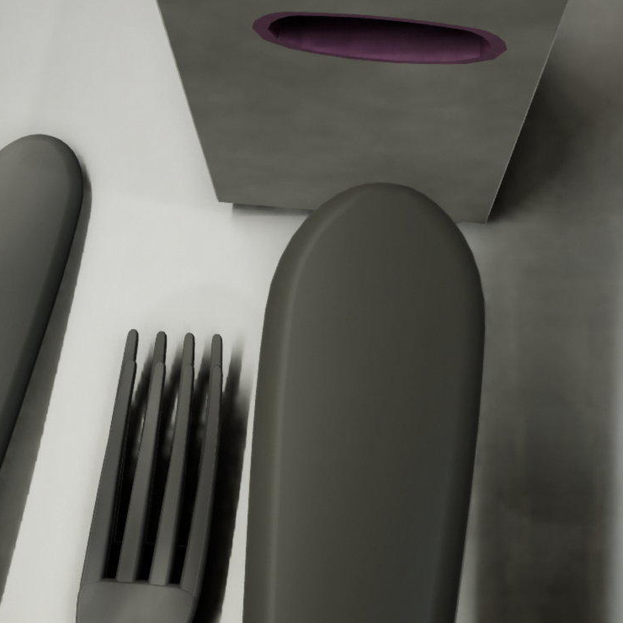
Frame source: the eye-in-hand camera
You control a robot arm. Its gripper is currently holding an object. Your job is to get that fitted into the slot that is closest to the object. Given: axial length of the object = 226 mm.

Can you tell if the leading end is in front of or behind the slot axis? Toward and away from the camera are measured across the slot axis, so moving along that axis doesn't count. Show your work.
Leading end at (389, 184), slot at (379, 39)
Gap along the axis ≈ 14.4 mm
Pushed straight in, it lands at (399, 55)
Its miss has a component of 13.7 px away from the viewer
Scale that way ≈ 5.34 px/mm
Offset = 13.7 / 5.34 = 2.6 mm
Answer: Behind

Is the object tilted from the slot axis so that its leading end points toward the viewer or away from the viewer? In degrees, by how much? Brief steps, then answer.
If it were straight, the object would be seen about 66° from end-on
It's seen about 66° from end-on
Its tail end leans 66 - 66 = 0°
Answer: 0 deg
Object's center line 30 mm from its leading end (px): (355, 511)
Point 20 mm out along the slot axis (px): (363, 227)
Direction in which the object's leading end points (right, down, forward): [0.09, -0.92, 0.39]
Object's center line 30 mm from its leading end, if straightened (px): (364, 512)
